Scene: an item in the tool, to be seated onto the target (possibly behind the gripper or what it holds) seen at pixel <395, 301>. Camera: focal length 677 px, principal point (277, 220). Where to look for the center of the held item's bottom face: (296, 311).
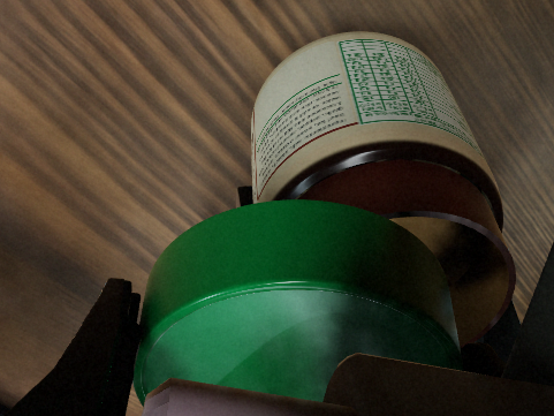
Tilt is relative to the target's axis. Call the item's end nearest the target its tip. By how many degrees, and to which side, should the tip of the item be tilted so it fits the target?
5° to the left
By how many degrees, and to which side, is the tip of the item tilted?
5° to the right
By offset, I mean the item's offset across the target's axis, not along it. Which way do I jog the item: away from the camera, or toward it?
away
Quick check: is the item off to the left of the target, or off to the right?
It's off to the left.
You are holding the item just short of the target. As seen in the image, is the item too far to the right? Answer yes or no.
No
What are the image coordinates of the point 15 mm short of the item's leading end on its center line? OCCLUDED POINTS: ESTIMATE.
(296, 368)
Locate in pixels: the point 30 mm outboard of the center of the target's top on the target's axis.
(422, 408)
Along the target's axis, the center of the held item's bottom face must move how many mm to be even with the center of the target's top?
9.7 mm
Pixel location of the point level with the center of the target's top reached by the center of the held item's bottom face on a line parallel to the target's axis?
(292, 279)
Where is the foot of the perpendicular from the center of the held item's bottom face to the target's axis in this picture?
(403, 332)
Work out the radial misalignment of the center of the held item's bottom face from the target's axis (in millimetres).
27.0
